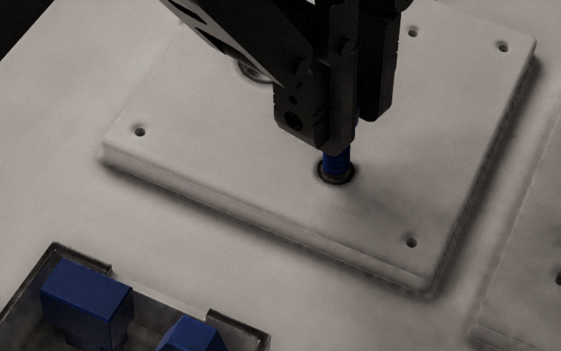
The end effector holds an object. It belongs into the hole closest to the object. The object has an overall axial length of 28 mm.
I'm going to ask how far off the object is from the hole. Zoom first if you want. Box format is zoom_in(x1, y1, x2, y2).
zoom_in(280, 120, 380, 220)
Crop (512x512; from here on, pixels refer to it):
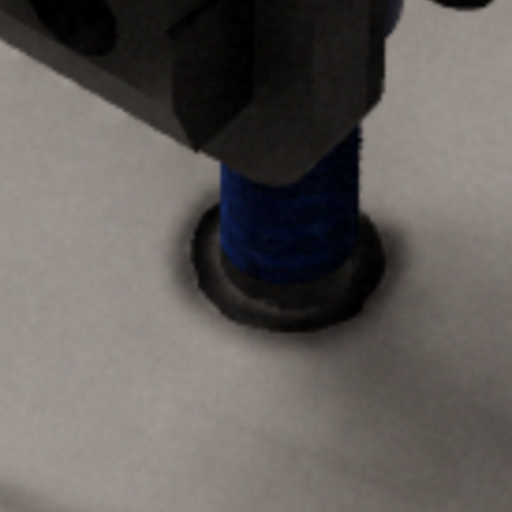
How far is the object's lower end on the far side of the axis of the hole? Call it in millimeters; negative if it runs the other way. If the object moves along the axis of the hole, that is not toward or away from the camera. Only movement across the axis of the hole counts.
0.5
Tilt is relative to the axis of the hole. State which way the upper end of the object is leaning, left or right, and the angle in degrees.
Left, 6 degrees
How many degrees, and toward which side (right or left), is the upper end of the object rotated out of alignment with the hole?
6° to the left
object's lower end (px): (289, 238)
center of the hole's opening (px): (286, 255)
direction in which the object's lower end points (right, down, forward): [0.03, 0.67, 0.74]
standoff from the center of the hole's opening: 1.1 mm
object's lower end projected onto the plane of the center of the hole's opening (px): (287, 250)
